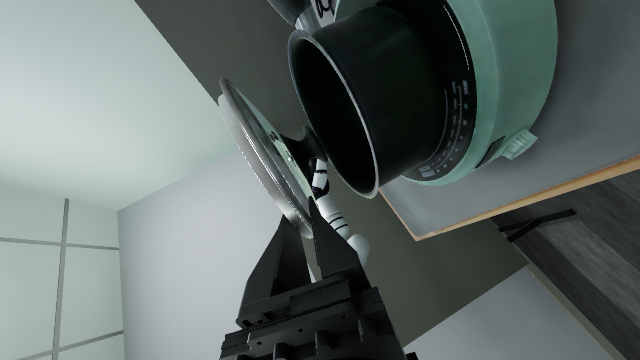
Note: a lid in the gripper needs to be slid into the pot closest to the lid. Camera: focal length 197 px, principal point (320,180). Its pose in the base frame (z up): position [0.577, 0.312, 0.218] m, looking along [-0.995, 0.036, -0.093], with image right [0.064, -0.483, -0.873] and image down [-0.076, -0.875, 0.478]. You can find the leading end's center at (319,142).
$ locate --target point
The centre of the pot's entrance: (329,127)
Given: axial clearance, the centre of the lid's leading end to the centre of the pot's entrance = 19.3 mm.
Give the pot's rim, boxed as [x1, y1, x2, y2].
[292, 39, 375, 193]
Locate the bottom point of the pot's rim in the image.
(361,193)
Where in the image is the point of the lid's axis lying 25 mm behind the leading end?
(300,153)
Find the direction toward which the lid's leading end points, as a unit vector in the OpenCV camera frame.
[0.85, -0.52, 0.06]
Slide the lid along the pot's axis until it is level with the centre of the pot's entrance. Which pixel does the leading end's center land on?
(333,134)
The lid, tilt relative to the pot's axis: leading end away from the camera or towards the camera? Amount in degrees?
2° towards
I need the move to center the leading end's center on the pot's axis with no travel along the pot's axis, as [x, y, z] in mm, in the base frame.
[-0.1, 9.9, 0.0]
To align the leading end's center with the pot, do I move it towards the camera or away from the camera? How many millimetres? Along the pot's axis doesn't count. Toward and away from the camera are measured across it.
Unclear from this view: somewhere between 2 mm towards and 17 mm away. I'd look again from closer, or from another side.
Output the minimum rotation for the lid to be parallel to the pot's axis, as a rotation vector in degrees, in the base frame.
[-3, 2, 0]
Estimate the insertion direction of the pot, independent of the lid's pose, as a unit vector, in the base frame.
[0.00, 0.00, -1.00]
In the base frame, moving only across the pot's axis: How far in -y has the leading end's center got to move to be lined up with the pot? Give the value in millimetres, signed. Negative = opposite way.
-10
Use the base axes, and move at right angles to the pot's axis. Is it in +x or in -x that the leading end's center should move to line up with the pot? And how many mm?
Unclear from this view: somewhere between 7 mm -x and 7 mm +x. A closer look or another angle would help.
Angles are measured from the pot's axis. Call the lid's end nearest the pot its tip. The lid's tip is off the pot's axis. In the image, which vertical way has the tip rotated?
Up
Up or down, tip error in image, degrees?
Up 3°
